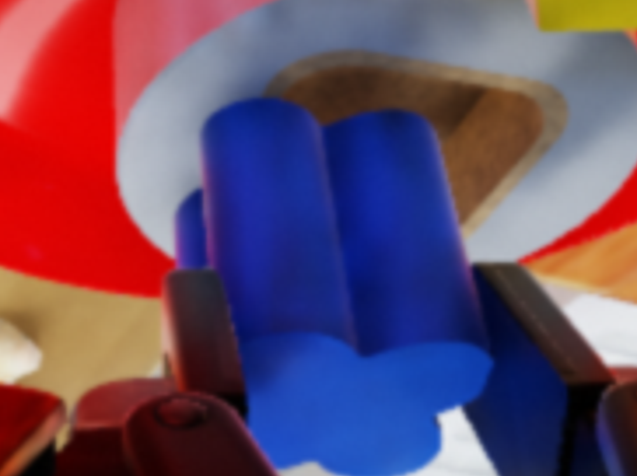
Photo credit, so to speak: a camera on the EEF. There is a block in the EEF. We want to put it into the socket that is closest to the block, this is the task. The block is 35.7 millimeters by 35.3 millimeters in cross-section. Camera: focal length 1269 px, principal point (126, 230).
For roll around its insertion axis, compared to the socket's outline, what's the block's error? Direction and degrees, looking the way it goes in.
Counterclockwise 6°

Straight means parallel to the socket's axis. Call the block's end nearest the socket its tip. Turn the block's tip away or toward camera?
toward

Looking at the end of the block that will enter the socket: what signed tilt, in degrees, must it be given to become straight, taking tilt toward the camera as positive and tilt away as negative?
5°

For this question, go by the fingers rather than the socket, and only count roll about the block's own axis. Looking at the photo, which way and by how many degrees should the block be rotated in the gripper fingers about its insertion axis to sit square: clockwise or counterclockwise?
counterclockwise, 10°

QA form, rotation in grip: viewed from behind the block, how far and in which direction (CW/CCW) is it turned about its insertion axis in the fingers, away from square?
10° CW

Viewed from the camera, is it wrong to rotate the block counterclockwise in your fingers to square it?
No

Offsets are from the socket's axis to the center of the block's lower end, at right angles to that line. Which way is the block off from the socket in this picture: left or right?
left

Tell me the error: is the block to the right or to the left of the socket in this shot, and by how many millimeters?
To the left, 12 millimeters
